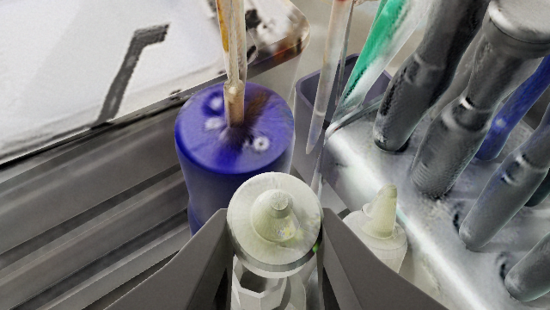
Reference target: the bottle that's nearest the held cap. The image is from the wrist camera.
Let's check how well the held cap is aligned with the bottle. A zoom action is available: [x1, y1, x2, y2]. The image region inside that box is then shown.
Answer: [150, 40, 420, 310]
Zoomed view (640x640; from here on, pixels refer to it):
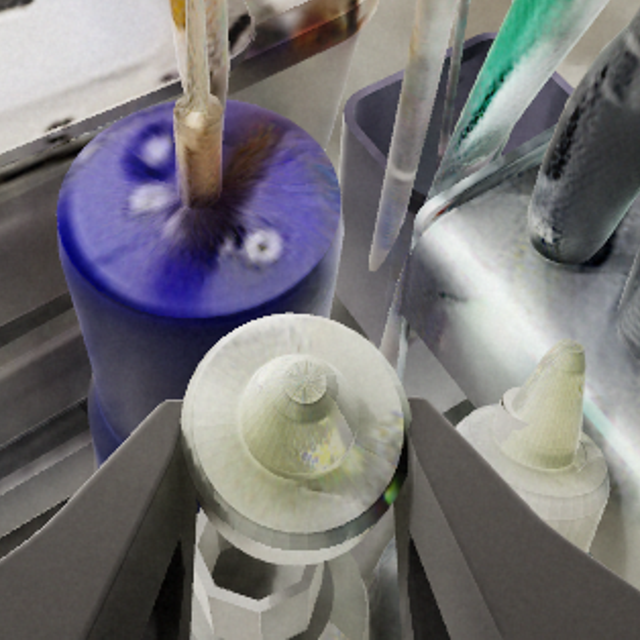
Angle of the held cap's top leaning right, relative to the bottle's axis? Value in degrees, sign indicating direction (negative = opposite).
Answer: 0
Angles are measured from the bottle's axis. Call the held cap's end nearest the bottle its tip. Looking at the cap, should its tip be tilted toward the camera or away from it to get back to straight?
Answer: toward
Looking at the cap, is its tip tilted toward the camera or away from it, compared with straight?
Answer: away
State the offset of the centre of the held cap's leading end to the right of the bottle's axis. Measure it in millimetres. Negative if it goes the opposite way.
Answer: +4.4
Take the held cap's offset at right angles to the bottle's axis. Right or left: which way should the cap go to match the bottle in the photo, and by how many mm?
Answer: Left, 4.4 mm
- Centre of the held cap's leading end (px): (290, 463)
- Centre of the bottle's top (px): (255, 542)
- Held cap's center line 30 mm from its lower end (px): (294, 401)
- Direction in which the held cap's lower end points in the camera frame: [-0.01, 0.34, 0.94]
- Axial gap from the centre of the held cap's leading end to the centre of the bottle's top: 24.0 mm
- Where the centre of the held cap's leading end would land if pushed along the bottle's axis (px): (289, 538)
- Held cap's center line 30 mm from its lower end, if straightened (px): (293, 324)
